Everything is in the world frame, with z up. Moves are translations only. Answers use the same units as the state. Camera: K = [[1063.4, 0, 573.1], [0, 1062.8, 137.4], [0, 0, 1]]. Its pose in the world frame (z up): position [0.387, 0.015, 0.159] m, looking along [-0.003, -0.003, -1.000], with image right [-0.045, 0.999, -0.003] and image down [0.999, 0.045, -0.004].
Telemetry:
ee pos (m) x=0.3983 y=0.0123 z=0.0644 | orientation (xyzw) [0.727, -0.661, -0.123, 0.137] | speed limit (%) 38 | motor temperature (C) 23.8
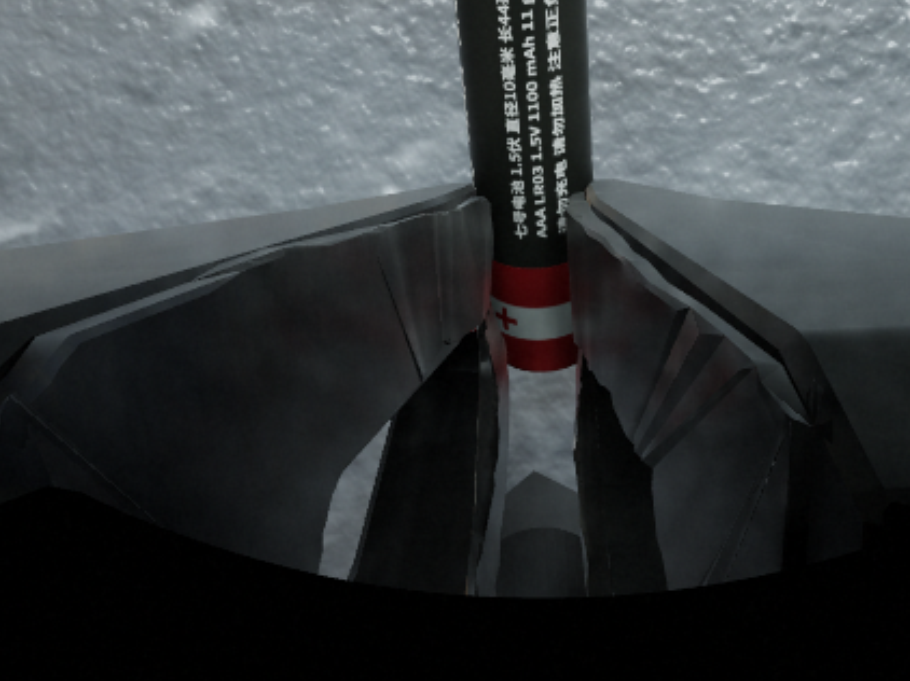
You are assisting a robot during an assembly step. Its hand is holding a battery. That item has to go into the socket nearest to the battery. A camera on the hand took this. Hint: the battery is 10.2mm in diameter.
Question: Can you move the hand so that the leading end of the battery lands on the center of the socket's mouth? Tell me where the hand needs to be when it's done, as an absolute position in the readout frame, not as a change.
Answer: x=0.4234 y=0.0125 z=0.0525
